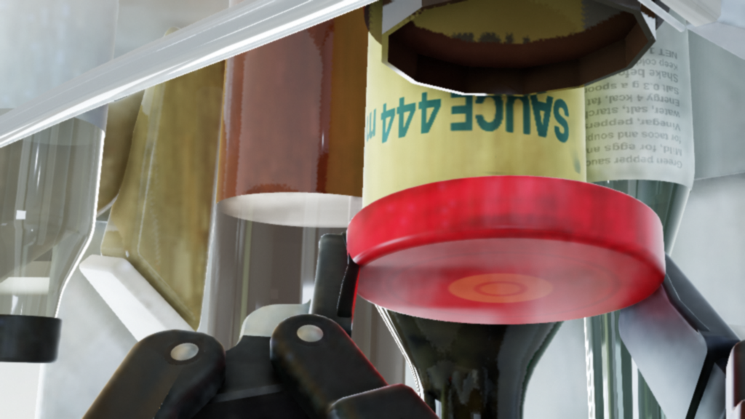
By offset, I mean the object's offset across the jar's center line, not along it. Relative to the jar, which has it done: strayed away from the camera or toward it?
away
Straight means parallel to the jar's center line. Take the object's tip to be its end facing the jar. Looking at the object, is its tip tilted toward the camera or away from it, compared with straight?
away
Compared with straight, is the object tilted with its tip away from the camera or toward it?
It's tilted with its tip away from the camera.
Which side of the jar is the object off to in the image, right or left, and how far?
Left, 3.0 mm
